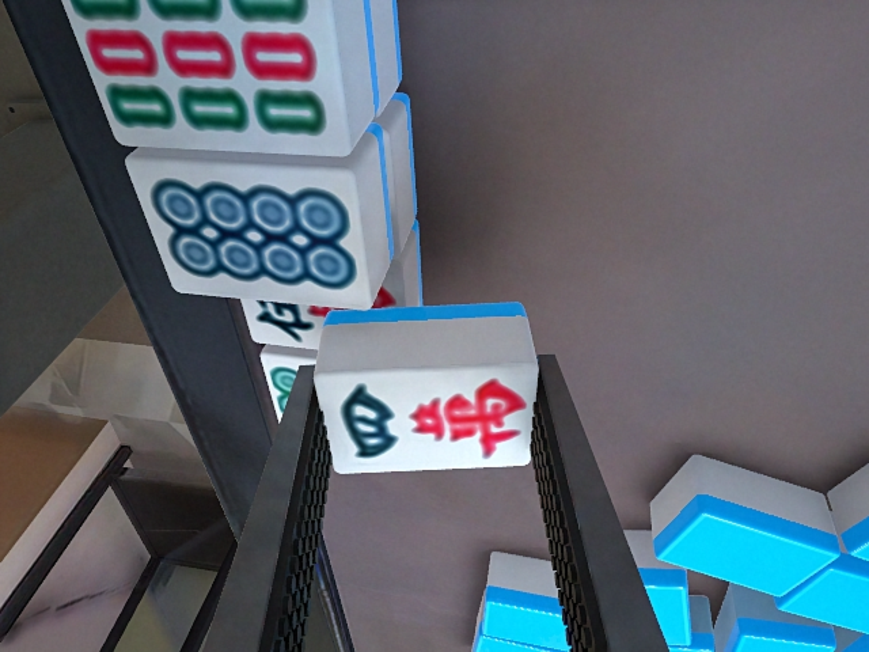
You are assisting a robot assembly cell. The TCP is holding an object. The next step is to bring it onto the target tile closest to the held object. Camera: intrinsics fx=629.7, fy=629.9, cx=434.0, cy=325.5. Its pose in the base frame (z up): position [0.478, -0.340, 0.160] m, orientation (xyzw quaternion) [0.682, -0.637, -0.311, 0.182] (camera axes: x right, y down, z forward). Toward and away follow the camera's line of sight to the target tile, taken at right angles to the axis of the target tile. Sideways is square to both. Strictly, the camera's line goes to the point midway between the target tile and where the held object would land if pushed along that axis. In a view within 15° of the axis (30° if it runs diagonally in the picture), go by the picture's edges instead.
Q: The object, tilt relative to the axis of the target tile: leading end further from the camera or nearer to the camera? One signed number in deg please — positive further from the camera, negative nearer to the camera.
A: 6
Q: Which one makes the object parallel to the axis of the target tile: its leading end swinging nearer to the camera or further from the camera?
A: nearer
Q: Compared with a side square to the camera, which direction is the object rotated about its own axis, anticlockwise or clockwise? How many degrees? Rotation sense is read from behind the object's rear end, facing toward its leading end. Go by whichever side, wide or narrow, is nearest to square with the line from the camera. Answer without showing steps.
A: anticlockwise, 2°
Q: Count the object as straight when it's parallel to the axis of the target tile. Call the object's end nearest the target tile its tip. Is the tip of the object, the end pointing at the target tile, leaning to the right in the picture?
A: No
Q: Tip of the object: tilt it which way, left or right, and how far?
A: 11° to the right
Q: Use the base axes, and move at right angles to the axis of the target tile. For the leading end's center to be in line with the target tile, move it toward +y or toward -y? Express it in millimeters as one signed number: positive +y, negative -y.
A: 34
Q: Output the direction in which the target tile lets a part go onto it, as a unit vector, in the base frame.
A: [0.00, 0.00, -1.00]
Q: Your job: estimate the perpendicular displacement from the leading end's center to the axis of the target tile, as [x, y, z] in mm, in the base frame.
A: [2.3, 34.5, 0.0]
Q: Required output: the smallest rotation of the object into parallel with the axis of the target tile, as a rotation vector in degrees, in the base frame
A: [-12, -2, 0]
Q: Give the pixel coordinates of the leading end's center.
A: (427, 354)
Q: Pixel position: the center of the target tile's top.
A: (320, 306)
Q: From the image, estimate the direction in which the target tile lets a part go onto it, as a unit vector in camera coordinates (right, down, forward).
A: [0.19, -0.64, 0.74]
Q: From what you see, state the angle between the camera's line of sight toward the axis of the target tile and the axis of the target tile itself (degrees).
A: 44°
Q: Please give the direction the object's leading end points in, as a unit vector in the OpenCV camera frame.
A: [-0.02, -0.63, 0.77]
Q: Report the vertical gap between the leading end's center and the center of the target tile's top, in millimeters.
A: 12 mm
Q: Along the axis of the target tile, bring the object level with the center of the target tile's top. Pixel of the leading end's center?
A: (435, 327)
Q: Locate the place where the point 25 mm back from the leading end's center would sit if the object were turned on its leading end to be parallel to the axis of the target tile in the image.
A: (407, 424)
